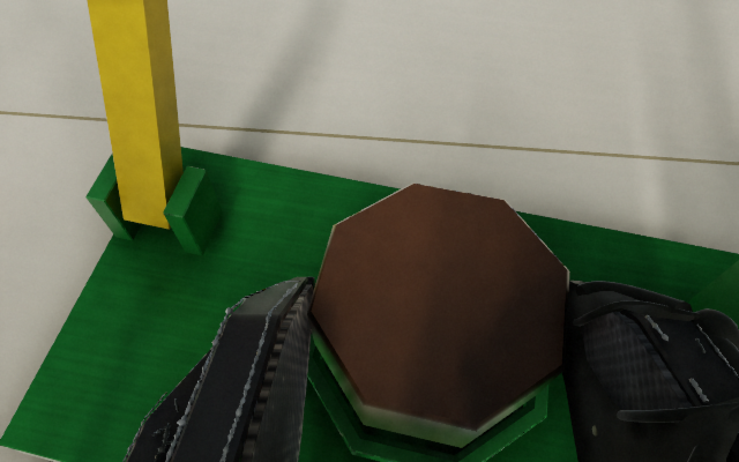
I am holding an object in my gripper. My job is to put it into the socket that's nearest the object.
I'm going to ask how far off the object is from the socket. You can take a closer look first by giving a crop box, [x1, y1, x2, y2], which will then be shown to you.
[210, 32, 640, 462]
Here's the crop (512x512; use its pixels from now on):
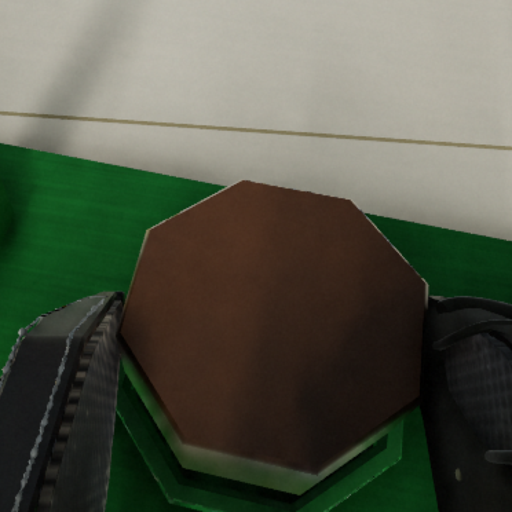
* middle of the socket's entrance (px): (260, 364)
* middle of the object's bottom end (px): (263, 349)
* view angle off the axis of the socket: 21 degrees
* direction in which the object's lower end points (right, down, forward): [0.00, 0.50, 0.87]
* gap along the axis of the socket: 13 mm
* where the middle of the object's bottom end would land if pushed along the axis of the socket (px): (257, 375)
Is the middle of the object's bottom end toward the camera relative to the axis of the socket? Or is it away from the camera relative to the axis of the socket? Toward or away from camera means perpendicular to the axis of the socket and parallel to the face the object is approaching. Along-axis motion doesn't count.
toward
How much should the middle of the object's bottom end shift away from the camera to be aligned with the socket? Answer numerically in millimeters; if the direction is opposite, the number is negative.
2
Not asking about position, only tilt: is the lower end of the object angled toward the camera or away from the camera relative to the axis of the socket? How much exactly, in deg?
1 degree away
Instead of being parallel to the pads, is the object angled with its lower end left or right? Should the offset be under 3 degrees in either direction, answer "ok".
ok
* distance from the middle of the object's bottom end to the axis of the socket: 2 mm
